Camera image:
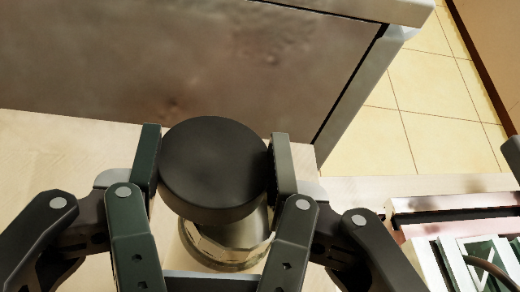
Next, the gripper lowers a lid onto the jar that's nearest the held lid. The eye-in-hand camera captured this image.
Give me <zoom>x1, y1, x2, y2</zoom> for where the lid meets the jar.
<zoom>100, 62, 330, 292</zoom>
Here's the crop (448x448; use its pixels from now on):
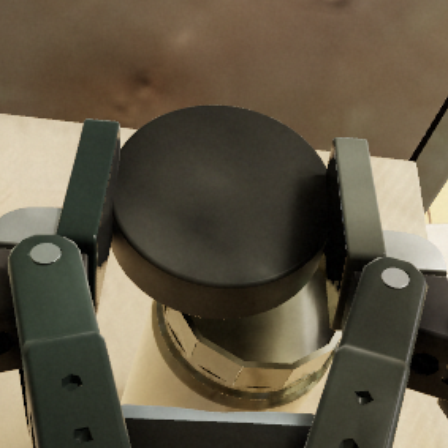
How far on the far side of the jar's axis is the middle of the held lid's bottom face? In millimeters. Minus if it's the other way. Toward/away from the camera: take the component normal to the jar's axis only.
6
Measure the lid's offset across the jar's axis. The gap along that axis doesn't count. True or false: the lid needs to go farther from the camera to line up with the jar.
False
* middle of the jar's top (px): (264, 282)
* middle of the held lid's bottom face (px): (218, 224)
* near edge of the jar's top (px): (233, 362)
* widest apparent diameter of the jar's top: 186 px
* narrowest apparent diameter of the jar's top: 160 px
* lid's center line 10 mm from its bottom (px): (223, 197)
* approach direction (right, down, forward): [-0.27, 0.57, 0.77]
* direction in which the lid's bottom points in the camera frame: [-0.18, 0.61, 0.77]
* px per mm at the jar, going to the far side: 3.9
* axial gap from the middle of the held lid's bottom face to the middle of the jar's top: 5 mm
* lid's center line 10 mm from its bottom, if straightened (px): (227, 199)
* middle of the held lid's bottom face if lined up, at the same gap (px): (269, 271)
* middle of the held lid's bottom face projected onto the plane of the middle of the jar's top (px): (213, 236)
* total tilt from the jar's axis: 5°
